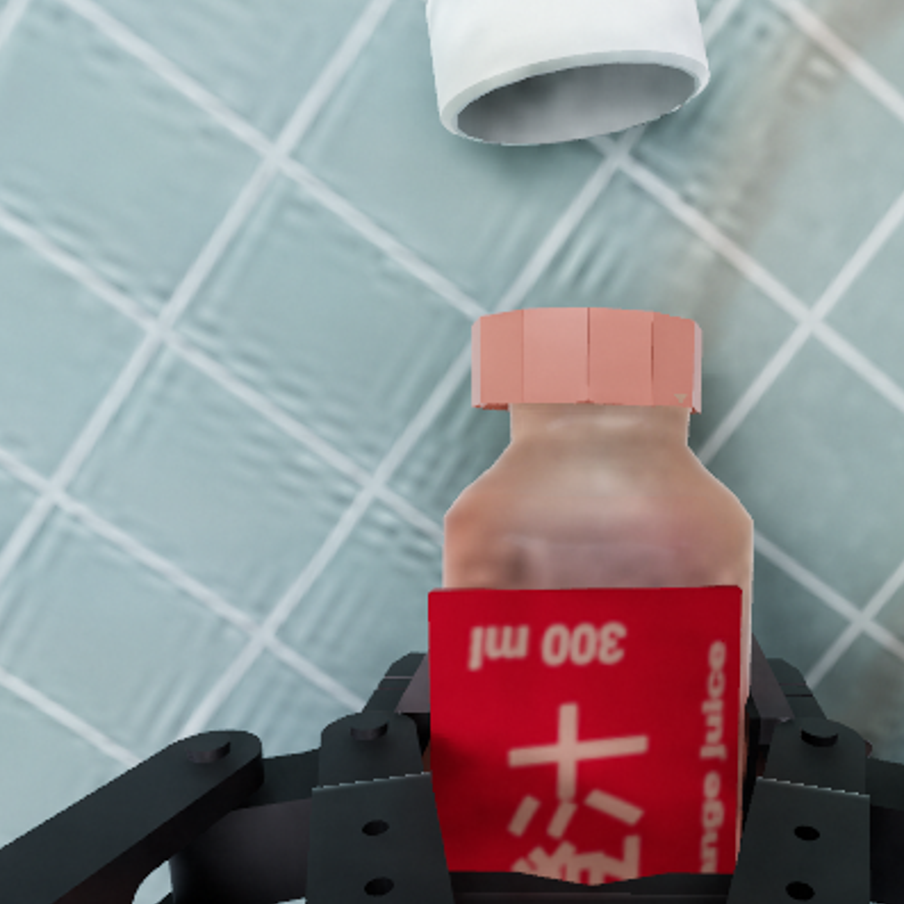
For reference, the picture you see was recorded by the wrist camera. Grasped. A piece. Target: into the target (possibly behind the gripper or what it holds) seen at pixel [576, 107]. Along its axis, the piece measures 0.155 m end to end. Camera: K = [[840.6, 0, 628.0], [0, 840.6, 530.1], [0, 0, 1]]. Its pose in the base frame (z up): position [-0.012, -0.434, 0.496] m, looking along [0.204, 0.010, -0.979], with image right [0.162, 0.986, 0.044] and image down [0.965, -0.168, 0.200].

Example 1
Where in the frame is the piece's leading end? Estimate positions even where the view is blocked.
(587, 327)
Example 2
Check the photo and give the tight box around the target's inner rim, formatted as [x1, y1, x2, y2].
[457, 61, 693, 143]
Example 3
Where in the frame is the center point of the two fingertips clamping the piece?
(597, 689)
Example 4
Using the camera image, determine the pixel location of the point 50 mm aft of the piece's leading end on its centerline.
(584, 638)
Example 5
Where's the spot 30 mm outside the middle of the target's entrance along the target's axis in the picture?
(608, 303)
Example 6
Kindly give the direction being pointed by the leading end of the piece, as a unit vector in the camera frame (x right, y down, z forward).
[0.02, -1.00, -0.09]
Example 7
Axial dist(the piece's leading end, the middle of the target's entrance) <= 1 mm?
No
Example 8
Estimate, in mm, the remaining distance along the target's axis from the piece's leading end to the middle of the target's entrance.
33 mm
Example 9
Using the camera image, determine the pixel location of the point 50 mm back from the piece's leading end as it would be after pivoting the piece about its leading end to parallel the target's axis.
(638, 625)
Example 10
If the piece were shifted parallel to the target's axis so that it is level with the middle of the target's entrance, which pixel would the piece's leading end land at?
(549, 101)
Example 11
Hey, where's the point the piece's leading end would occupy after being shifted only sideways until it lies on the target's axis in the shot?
(612, 324)
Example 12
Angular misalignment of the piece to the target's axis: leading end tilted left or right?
Right
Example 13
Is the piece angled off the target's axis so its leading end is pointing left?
No
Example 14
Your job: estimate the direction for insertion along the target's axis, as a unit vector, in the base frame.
[-1.00, 0.00, 0.00]
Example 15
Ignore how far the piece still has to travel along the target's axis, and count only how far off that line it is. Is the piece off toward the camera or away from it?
toward
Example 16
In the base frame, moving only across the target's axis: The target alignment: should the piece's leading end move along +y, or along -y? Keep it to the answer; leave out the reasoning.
+y
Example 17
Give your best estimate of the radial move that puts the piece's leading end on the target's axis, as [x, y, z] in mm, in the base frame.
[0.0, 4.1, -5.1]
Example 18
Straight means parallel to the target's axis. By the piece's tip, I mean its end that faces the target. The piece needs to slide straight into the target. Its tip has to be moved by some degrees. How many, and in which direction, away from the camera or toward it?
7 degrees, toward the camera.
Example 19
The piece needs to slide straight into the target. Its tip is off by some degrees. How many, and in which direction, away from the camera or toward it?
7 degrees, away from the camera.
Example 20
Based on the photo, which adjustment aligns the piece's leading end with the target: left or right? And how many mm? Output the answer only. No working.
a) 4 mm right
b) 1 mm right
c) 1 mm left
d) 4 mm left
a
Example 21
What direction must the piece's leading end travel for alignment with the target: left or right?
Right
